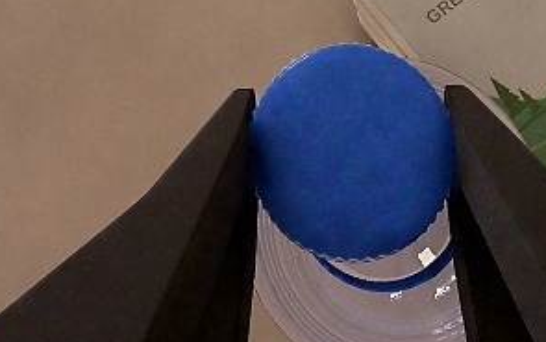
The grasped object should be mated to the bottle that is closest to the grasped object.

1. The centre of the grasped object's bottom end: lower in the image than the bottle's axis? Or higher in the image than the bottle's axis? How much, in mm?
higher, 4.6 mm

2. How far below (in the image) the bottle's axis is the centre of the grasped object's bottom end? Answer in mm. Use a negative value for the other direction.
-4.6

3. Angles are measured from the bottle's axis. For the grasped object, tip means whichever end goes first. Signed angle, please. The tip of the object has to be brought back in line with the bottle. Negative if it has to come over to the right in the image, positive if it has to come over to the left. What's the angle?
-5°

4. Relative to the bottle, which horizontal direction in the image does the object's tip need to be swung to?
Right

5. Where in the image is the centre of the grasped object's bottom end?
(350, 154)

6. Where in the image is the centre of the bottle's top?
(377, 190)

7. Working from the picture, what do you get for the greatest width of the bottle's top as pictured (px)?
176 px

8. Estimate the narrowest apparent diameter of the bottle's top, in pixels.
162 px

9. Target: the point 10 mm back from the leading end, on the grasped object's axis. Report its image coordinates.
(351, 147)

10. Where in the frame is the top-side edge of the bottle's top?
(374, 106)

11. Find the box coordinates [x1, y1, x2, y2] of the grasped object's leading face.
[253, 58, 449, 262]

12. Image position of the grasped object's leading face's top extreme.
(347, 57)

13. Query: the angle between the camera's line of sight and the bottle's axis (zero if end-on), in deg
5 deg

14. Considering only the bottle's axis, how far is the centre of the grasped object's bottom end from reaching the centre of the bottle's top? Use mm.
Unclear when looking along the axis: roughly 3 to 16 mm. A side view would help.

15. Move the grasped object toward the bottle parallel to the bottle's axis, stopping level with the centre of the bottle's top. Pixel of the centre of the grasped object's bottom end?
(353, 160)

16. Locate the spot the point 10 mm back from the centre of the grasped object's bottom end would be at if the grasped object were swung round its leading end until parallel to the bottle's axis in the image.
(344, 146)
